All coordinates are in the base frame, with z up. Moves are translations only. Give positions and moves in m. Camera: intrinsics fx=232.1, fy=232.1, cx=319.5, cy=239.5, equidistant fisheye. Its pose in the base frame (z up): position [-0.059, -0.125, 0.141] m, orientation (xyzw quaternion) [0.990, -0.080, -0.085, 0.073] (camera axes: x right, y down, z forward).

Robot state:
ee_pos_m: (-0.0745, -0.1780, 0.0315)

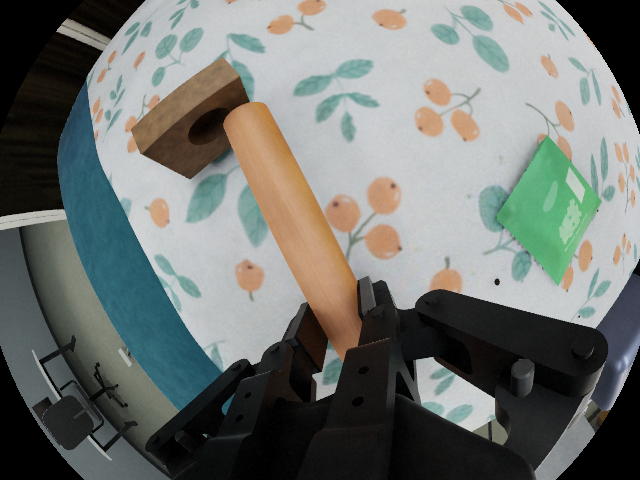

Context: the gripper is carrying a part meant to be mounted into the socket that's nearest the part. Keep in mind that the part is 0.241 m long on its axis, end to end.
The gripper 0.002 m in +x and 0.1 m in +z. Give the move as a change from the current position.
(0.0020, 0.0000, 0.1000)
